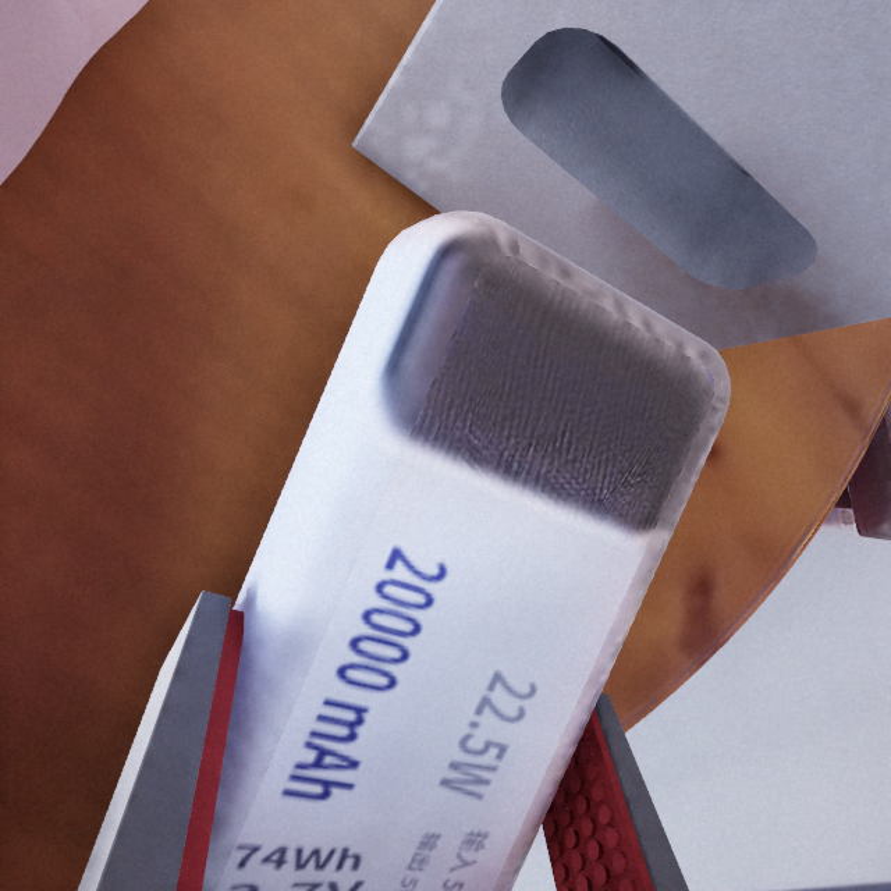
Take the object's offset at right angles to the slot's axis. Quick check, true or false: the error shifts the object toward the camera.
True

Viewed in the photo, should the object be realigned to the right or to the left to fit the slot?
Right

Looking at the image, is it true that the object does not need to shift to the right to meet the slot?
No

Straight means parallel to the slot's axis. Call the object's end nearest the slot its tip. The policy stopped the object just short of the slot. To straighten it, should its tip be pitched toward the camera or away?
Its tip should be pitched away from the camera.
